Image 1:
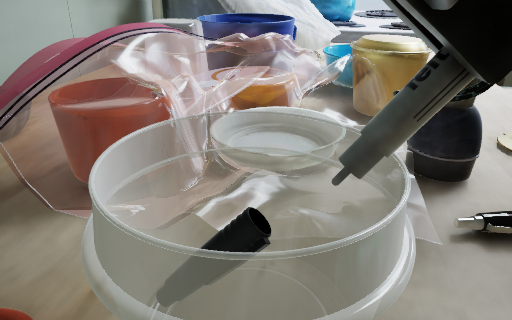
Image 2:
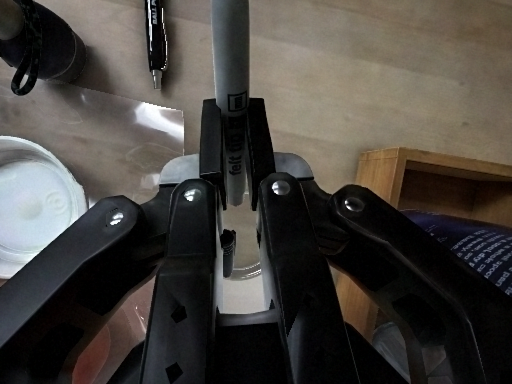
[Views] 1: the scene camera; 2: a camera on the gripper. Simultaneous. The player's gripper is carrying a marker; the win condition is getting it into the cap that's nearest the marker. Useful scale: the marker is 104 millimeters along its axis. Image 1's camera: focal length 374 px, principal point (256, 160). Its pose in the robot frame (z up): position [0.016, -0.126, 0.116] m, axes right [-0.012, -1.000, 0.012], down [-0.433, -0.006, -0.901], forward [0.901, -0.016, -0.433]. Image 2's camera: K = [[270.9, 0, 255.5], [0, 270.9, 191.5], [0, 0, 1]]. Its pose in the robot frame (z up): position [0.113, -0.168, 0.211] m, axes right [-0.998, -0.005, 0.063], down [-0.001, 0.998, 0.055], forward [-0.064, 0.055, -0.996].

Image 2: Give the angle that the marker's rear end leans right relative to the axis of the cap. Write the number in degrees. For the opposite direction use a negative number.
-0.8
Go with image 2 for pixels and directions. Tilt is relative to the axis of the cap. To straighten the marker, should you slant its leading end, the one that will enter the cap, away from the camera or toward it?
toward
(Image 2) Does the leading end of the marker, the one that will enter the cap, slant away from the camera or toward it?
away
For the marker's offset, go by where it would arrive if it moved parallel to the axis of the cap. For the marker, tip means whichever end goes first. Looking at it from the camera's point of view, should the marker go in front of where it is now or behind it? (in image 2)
front
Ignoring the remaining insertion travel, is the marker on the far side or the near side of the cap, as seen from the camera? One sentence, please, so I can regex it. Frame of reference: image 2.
It is on the far side.
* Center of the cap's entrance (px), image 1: (259, 220)
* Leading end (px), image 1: (332, 184)
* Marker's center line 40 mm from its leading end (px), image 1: (437, 83)
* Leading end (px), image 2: (235, 205)
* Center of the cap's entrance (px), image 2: (224, 236)
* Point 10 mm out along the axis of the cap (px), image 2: (223, 227)
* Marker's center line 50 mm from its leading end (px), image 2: (234, 139)
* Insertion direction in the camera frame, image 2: [-0.05, 0.67, 0.74]
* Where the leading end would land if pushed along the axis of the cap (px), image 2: (236, 234)
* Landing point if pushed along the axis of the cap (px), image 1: (264, 237)
